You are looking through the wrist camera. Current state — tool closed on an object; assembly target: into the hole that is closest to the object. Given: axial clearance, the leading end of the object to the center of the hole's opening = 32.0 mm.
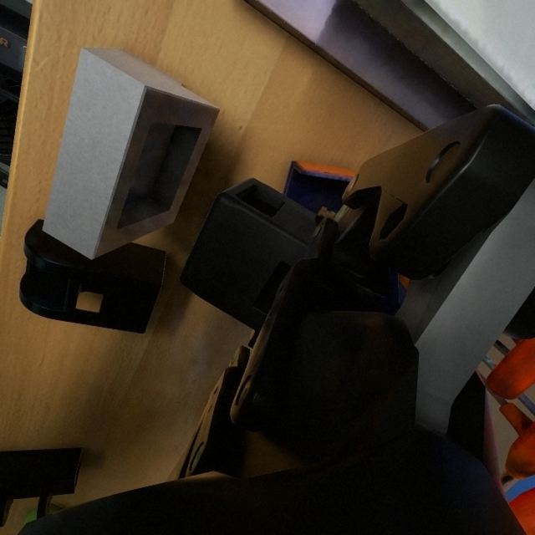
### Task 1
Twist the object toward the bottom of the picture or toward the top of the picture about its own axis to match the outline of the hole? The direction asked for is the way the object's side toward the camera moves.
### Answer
up

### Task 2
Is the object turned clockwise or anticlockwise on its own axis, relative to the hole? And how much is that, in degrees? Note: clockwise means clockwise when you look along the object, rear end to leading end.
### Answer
anticlockwise, 2°

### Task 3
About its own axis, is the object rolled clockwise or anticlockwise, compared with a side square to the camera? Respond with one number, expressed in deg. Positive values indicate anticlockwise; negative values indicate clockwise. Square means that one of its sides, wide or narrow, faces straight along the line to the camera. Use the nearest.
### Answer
25

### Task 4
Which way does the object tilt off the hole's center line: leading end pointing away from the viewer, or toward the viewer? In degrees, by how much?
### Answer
toward, 1°

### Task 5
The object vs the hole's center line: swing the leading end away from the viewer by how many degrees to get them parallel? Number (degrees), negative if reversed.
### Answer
1
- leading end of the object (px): (214, 225)
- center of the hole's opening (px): (162, 175)
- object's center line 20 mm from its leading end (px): (253, 248)
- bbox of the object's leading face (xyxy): [175, 175, 249, 282]
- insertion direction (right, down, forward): [-0.86, -0.51, 0.00]
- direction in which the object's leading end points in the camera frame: [-0.86, -0.52, -0.01]
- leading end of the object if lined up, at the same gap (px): (223, 211)
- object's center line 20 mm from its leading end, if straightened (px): (253, 248)
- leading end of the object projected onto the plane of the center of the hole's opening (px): (153, 188)
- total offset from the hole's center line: 7.2 mm
